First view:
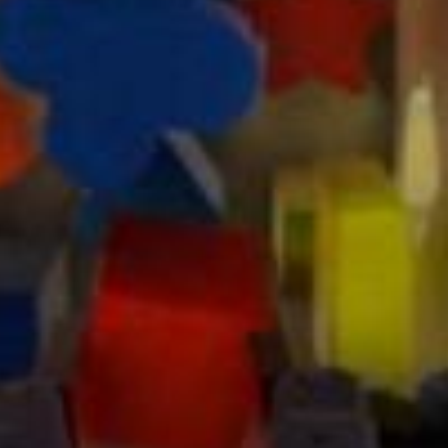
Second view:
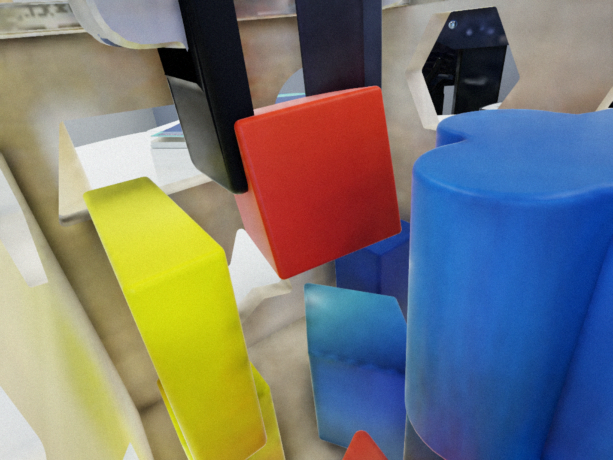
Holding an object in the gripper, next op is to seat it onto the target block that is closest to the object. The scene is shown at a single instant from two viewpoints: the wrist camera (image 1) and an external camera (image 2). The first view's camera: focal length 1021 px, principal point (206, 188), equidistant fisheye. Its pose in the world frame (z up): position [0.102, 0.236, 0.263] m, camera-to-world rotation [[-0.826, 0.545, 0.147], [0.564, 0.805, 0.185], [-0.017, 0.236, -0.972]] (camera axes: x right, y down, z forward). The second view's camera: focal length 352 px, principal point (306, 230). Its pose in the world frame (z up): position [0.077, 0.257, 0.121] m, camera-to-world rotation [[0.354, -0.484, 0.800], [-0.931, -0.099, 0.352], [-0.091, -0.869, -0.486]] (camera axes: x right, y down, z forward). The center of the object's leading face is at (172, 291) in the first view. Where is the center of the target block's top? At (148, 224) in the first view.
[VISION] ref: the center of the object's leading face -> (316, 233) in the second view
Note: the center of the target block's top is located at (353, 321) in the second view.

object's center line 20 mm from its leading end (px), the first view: (173, 341)
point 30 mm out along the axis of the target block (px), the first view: (136, 267)
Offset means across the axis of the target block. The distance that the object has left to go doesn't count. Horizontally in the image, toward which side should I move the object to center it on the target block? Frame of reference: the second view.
The right.
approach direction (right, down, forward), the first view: [0.02, -0.24, 0.97]
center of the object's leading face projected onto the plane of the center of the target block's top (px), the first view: (178, 245)
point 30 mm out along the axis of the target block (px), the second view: (350, 230)
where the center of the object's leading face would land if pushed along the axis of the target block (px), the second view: (324, 322)
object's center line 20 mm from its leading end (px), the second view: (299, 154)
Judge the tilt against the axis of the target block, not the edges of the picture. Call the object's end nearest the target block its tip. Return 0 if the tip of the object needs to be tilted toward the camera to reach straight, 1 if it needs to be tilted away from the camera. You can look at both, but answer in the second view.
1
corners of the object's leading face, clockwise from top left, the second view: (245, 233), (339, 199), (404, 233), (282, 284)
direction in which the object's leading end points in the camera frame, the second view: [0.20, 0.88, 0.42]
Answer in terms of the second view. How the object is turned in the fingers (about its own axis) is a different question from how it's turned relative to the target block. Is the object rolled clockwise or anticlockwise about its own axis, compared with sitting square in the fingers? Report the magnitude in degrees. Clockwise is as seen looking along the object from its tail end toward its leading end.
13 degrees clockwise
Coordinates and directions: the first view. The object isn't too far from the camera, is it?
Yes, it is.
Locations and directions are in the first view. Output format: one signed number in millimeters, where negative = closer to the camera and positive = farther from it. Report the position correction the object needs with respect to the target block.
-3
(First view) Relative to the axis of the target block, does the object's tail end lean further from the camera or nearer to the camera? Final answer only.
further
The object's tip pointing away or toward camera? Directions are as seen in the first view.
toward
